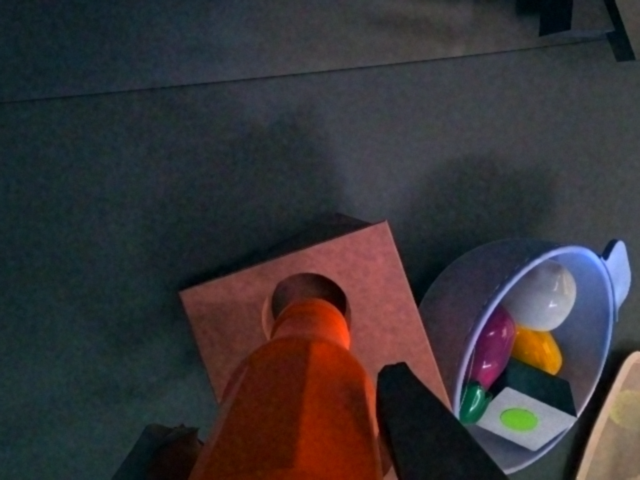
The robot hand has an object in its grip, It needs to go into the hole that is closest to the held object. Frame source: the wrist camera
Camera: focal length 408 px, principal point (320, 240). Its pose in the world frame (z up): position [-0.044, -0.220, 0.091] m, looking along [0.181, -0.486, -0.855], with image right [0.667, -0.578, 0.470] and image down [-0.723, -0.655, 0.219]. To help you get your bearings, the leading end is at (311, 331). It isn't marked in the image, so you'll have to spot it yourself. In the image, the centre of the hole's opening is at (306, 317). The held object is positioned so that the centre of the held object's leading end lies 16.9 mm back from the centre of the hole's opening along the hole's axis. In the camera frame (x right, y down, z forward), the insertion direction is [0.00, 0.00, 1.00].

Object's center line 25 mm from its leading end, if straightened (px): (308, 357)
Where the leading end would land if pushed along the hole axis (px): (312, 319)
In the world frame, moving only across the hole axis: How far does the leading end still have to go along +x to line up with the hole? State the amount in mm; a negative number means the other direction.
-0.6
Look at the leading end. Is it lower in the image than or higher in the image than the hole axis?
Lower
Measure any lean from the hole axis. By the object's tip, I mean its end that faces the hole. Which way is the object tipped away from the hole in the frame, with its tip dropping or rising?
rising
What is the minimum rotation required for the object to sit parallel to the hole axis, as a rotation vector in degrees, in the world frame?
[-5, 7, -5]
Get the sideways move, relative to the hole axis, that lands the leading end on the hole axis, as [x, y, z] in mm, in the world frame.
[-0.6, 1.5, -1.0]
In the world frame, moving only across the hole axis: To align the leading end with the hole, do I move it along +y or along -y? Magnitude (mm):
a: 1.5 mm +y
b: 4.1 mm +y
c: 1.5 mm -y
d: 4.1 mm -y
a
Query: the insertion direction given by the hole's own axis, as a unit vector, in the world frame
[0.18, -0.49, -0.85]
